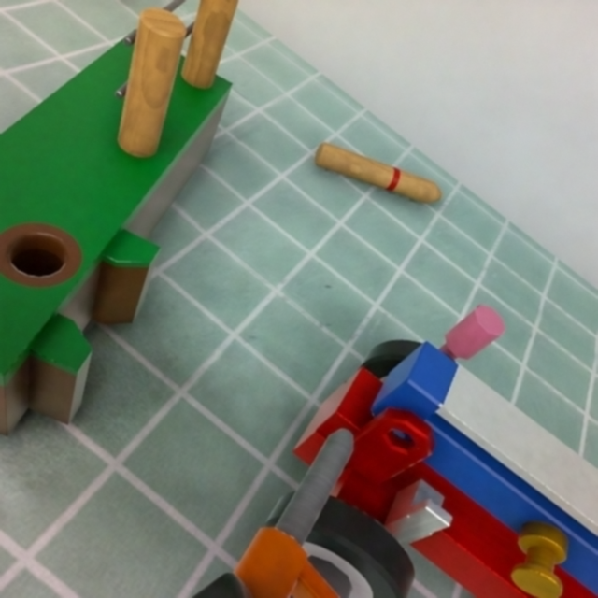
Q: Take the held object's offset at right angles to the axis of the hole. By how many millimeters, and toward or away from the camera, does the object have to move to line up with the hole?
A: 10.5 mm away from the camera.
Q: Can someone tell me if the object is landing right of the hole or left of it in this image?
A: It's landing left of it.
